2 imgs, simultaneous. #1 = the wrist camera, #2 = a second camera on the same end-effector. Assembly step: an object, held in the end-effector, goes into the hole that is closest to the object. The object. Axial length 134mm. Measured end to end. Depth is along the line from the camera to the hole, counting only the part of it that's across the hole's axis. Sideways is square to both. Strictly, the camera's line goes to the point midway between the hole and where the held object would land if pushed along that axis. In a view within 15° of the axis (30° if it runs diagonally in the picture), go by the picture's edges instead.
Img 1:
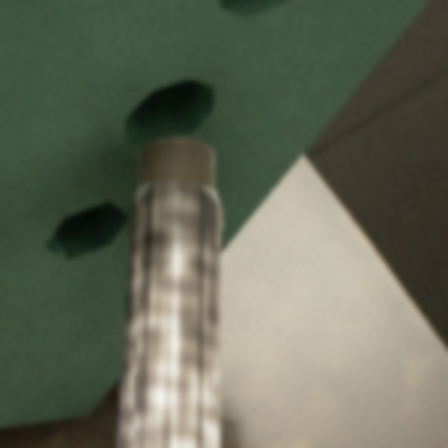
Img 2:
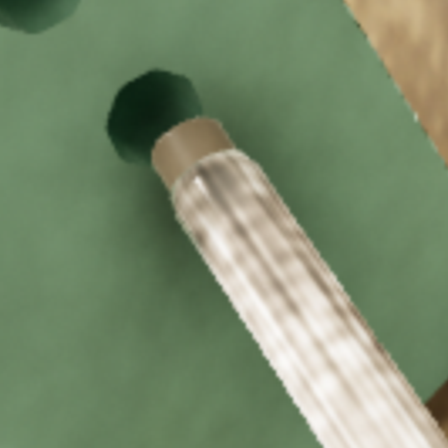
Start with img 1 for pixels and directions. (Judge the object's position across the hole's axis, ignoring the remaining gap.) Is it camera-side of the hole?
No.
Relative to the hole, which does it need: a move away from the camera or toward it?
toward
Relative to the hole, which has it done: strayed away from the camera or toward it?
away
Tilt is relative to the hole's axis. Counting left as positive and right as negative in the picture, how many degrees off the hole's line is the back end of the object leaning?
28°
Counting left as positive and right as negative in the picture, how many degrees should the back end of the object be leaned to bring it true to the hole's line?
-28°
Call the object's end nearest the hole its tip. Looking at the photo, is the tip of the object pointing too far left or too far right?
It's pointing too far right.
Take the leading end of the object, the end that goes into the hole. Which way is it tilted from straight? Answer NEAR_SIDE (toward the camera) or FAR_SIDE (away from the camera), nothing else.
NEAR_SIDE
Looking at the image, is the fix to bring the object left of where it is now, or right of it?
The fix is to bring it right.
